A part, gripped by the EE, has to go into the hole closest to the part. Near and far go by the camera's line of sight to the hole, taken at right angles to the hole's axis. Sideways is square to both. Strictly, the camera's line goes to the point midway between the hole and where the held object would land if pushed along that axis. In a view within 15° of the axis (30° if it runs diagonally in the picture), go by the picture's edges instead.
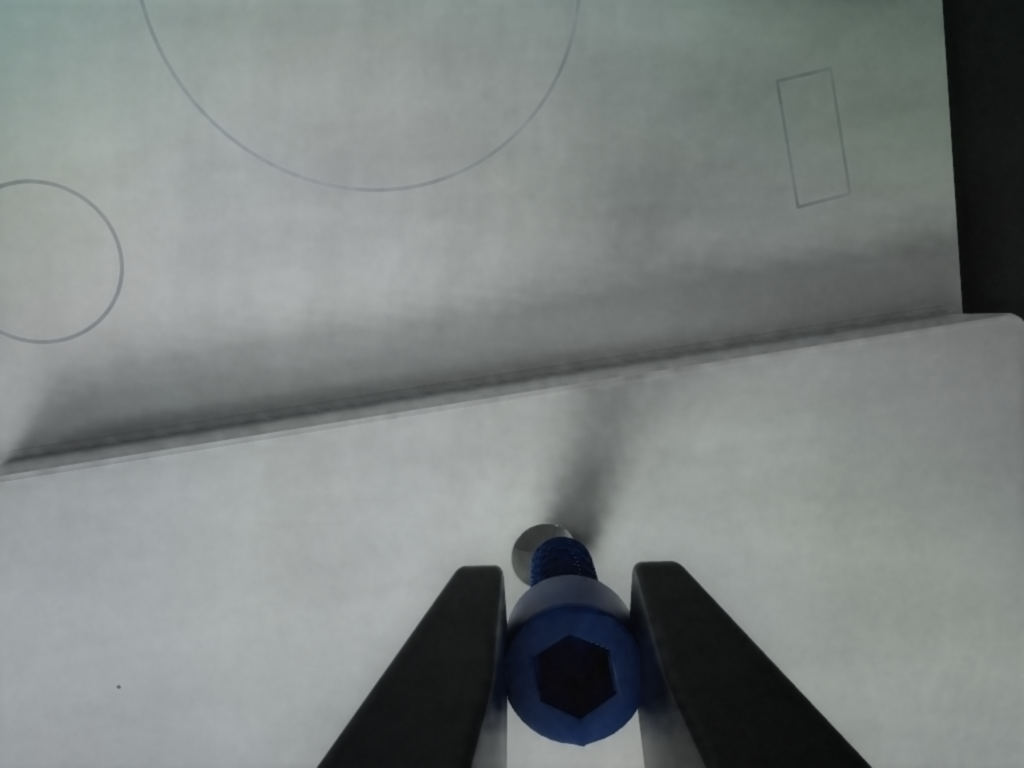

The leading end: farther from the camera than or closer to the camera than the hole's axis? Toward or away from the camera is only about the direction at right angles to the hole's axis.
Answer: Farther
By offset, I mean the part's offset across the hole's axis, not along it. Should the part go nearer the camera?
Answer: Yes
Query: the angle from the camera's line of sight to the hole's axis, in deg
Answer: 23
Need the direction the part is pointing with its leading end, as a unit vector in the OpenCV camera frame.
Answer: [0.04, -0.05, 1.00]
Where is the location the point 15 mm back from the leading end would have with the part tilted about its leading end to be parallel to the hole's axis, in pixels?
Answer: (588, 618)
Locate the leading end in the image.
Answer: (561, 565)
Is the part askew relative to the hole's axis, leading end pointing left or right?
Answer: Right
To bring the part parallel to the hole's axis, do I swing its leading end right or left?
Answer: Left
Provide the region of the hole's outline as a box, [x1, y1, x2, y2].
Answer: [512, 524, 577, 588]
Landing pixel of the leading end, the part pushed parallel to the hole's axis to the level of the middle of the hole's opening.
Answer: (557, 556)
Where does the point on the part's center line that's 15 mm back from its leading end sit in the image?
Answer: (566, 611)
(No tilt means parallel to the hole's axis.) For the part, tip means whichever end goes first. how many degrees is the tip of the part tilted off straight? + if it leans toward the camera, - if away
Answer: -6°
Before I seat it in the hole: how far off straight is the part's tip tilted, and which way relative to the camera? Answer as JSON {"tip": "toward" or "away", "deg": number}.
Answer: {"tip": "away", "deg": 6}
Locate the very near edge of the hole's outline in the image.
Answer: (531, 528)
